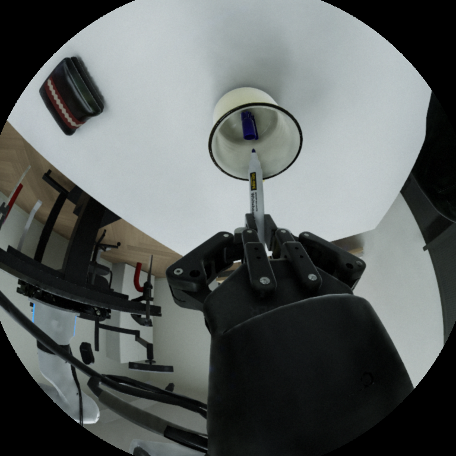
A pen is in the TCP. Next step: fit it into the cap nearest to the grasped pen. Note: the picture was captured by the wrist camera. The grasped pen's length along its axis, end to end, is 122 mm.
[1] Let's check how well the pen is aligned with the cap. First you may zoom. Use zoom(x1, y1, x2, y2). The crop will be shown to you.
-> zoom(200, 100, 300, 200)
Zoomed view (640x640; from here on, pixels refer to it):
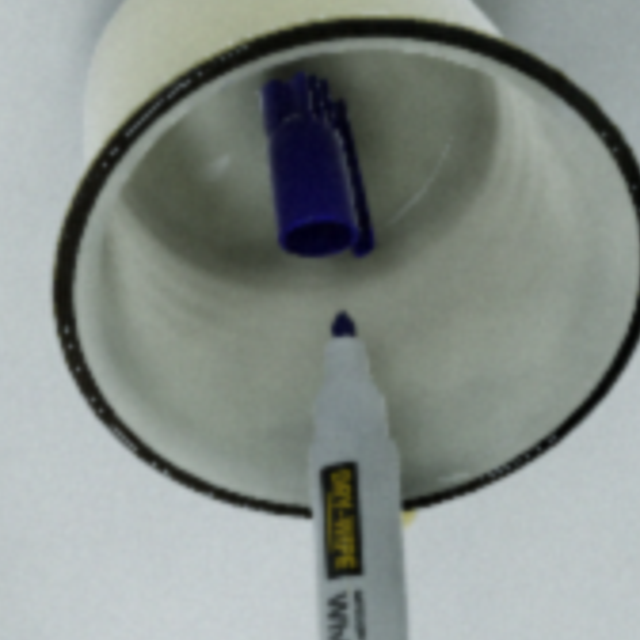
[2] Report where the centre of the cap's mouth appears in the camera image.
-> (318, 238)
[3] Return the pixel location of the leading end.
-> (342, 312)
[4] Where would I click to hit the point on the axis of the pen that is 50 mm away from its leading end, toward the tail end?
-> (360, 566)
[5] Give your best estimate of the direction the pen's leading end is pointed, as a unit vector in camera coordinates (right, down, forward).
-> [-0.01, -0.99, 0.10]
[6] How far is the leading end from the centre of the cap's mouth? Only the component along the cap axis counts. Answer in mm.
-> 19.4 mm
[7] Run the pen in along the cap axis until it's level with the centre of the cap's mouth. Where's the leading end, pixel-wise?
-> (328, 224)
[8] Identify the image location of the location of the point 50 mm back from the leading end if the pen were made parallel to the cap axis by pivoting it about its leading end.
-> (377, 573)
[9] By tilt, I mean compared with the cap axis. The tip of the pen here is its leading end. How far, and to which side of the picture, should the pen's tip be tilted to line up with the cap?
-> 3.1° to the left
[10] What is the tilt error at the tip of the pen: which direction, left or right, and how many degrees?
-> Right, 3.1°
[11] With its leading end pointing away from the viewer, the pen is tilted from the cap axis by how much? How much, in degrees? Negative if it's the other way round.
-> 5.7
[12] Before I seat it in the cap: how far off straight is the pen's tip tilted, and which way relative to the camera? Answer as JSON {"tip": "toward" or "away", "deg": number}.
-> {"tip": "away", "deg": 5.7}
